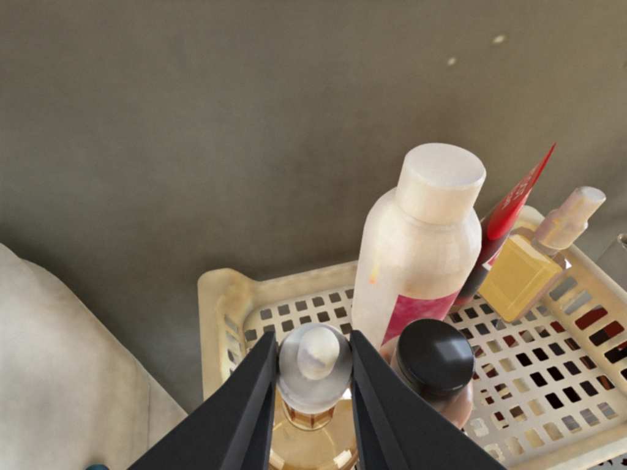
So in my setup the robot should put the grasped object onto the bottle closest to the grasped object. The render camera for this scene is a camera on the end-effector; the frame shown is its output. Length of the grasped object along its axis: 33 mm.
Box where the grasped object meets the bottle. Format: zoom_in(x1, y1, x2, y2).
zoom_in(190, 260, 400, 470)
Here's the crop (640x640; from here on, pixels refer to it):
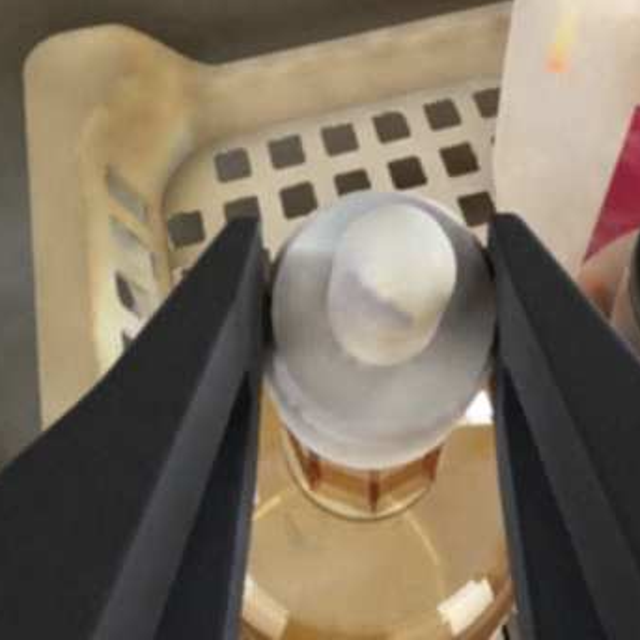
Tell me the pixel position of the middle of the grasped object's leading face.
[371, 344]
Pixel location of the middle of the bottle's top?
[367, 383]
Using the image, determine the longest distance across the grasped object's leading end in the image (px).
236
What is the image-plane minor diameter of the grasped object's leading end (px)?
219
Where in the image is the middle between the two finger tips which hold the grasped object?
[375, 258]
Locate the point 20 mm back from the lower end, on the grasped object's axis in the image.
[372, 304]
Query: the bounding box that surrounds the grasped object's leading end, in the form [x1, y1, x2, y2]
[261, 233, 480, 468]
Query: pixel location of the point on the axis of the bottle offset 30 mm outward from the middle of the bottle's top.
[367, 265]
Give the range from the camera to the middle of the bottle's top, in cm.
12.2 cm
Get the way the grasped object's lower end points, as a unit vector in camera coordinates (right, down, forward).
[-0.01, 0.54, 0.84]
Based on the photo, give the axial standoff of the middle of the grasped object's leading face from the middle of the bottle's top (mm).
3.2
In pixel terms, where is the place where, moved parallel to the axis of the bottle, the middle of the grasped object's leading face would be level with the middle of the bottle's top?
[371, 355]
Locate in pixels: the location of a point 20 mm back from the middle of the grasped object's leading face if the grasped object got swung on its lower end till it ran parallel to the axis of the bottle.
[372, 265]
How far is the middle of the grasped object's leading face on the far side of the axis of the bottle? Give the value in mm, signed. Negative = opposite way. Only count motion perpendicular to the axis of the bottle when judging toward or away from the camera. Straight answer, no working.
3.1
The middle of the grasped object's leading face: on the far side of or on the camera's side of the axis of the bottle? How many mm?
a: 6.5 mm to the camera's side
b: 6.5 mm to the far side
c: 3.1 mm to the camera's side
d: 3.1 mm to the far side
d
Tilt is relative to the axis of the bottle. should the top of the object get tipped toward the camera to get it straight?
no
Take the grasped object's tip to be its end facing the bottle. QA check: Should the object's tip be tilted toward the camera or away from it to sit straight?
The tip should be tilted 10.5° toward the camera.
